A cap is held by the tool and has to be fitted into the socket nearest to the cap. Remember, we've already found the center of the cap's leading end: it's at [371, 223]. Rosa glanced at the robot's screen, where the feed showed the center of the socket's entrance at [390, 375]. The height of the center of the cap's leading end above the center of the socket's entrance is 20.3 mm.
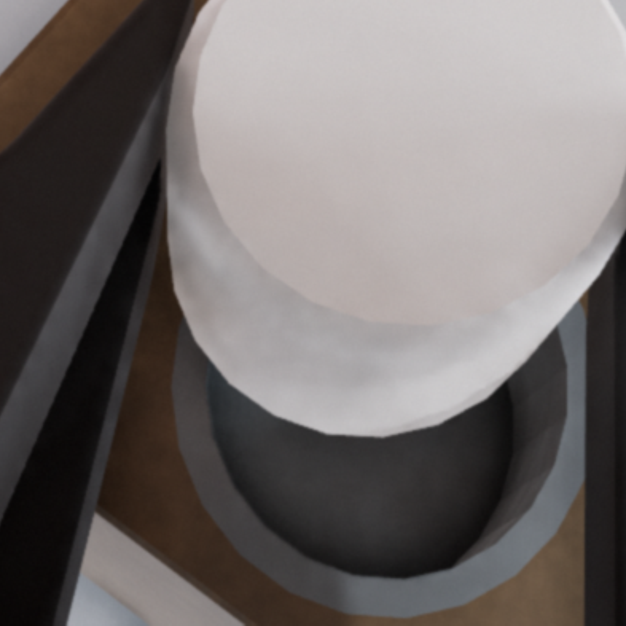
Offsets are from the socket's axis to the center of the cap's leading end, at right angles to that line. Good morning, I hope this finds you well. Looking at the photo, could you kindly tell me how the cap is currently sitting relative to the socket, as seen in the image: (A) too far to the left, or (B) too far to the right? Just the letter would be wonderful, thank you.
A
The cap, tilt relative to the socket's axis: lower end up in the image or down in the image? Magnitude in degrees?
3° up
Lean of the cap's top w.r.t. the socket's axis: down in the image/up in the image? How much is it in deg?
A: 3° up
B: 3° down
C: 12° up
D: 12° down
B
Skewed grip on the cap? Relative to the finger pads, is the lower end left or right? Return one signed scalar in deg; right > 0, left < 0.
0
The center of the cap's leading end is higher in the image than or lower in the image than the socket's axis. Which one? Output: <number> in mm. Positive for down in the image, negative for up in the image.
-7.8
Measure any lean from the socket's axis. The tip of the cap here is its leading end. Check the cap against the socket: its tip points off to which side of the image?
Right
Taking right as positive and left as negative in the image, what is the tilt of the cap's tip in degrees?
8°
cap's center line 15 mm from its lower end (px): [391, 168]
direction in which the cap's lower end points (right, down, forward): [-0.06, 0.44, 0.90]
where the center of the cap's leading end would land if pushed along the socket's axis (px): [324, 294]
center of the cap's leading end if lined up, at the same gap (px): [447, 313]
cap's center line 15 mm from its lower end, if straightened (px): [414, 158]
